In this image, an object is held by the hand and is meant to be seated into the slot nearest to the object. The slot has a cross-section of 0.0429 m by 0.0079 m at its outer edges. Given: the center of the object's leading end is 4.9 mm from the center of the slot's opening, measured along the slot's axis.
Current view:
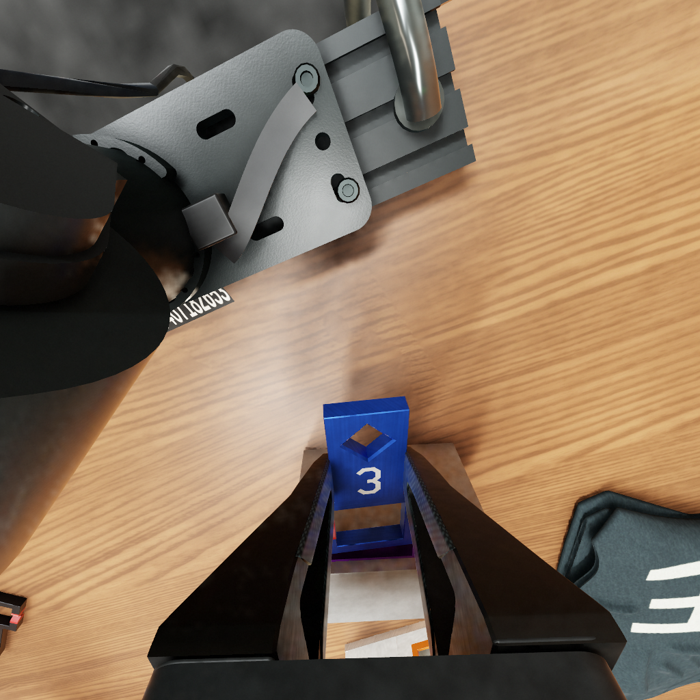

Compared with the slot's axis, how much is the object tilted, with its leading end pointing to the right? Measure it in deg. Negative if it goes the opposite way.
0
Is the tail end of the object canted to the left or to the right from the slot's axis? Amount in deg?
0°
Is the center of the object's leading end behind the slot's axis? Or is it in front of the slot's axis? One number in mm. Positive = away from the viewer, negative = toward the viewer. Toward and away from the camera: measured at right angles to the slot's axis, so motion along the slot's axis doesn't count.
0.5
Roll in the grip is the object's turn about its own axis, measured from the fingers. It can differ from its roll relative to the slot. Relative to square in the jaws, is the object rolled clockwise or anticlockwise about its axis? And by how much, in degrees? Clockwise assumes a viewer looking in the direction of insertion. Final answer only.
5° anticlockwise
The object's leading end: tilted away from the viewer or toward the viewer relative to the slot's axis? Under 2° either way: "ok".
away
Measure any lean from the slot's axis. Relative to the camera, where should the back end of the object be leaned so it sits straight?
Away from the camera
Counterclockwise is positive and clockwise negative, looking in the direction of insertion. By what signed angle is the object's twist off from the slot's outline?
+4°
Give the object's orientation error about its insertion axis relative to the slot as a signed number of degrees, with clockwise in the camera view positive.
-4°
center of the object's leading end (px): (369, 541)
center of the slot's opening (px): (369, 549)
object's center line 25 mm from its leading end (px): (368, 511)
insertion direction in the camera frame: [0.04, 0.91, 0.42]
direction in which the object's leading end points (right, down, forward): [0.05, 0.83, 0.56]
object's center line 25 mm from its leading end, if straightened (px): (368, 503)
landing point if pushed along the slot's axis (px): (369, 548)
